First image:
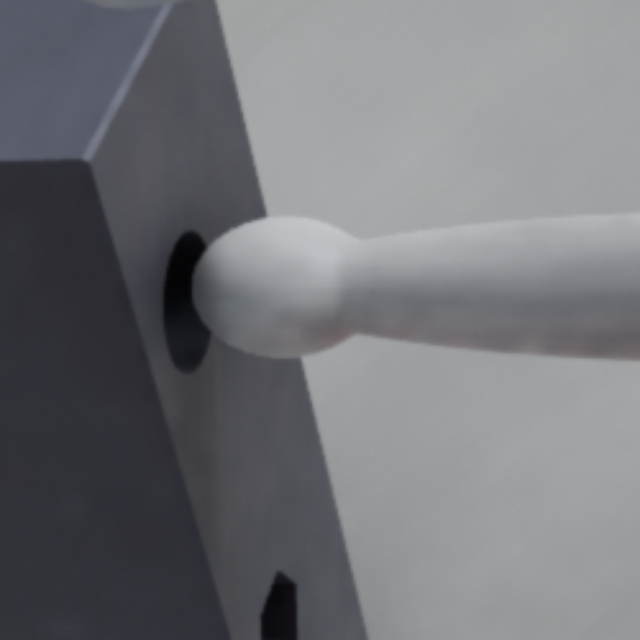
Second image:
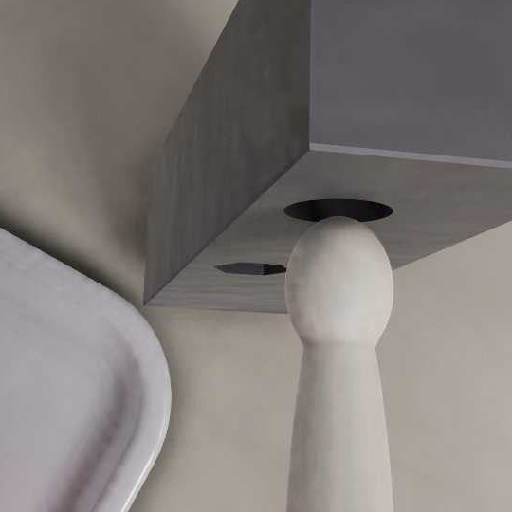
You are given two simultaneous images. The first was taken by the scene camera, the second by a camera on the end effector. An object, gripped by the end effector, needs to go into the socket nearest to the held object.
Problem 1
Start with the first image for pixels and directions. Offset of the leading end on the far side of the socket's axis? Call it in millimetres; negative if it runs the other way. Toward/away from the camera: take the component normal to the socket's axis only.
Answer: -2.5
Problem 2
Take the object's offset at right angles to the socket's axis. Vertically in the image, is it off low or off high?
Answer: High
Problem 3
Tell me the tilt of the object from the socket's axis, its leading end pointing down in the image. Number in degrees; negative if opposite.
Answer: 1
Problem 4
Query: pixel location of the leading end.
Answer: [194, 287]
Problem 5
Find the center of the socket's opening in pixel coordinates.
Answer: [189, 302]
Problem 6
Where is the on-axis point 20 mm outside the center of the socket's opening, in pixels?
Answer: [371, 305]
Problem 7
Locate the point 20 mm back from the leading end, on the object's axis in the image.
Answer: [379, 287]
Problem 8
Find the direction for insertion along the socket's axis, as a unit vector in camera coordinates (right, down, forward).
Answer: [-0.88, -0.06, 0.47]
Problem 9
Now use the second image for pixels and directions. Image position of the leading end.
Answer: [338, 217]
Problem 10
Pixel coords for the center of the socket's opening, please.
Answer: [338, 211]
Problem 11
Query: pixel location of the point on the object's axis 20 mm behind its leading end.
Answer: [339, 363]
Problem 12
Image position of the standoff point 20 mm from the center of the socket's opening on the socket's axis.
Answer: [337, 354]
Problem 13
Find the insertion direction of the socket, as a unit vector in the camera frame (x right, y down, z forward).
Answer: [0.03, -0.97, 0.23]
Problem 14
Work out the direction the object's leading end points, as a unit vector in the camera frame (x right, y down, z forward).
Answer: [0.02, -0.97, 0.23]
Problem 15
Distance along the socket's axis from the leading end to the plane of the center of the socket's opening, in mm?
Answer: 1.5 mm
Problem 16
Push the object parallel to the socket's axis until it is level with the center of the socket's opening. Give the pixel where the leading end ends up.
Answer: [338, 206]
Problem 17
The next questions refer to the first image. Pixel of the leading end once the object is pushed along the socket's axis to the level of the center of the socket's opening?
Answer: [181, 287]
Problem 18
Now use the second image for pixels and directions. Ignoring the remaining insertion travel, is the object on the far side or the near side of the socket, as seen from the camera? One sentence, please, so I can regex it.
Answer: It is on the near side.
